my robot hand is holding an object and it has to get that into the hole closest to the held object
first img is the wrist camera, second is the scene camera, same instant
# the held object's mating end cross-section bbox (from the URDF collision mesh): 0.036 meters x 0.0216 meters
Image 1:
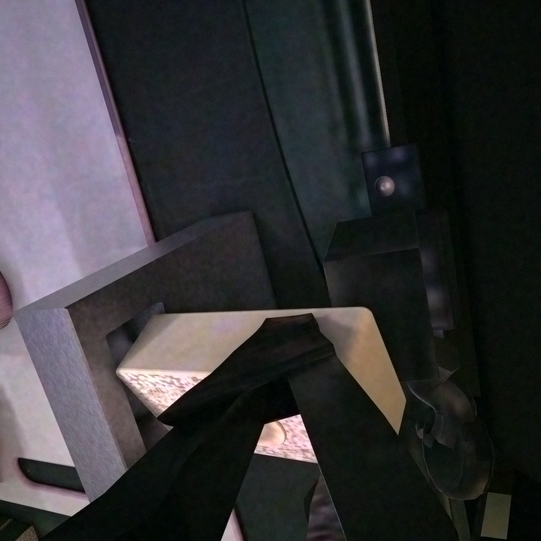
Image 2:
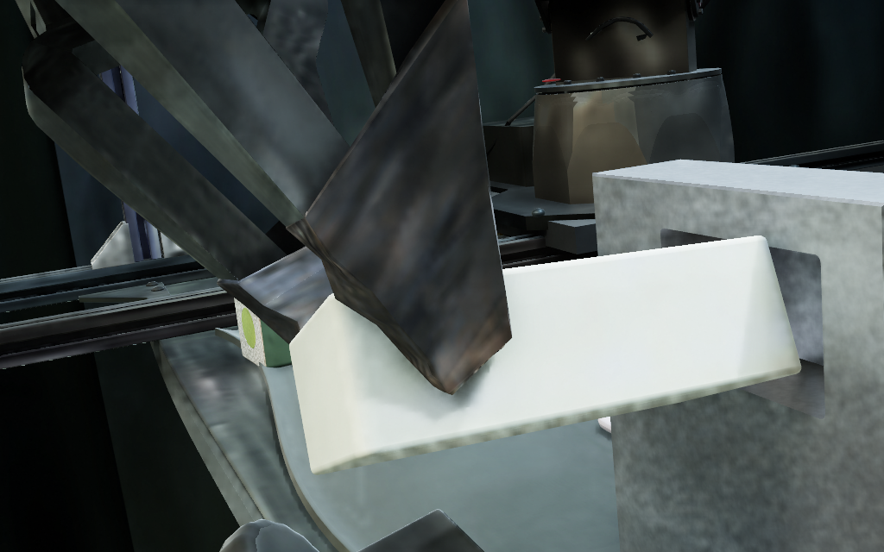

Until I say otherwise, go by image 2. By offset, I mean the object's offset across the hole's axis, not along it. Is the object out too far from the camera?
Yes
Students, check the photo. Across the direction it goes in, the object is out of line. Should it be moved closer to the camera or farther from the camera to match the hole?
Closer
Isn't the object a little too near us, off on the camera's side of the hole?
No
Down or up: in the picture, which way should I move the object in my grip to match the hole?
up
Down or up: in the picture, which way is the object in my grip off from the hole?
down
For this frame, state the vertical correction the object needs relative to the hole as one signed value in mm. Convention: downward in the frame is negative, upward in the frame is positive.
+1 mm
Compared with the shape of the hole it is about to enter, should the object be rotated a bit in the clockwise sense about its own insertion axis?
Yes
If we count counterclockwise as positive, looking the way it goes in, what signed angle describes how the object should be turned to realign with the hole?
-23°
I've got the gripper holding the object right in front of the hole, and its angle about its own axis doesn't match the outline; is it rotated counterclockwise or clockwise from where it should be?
It's rotated 23° counterclockwise from where it should be.
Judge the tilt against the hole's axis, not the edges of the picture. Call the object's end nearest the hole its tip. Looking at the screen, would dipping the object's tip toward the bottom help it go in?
No
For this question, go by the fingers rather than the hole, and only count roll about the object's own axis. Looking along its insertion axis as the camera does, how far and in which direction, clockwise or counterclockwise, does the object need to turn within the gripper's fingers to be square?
It needs to turn 8° clockwise in the fingers.
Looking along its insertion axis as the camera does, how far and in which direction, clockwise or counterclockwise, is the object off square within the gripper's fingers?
It's 8° counterclockwise off square in the fingers.
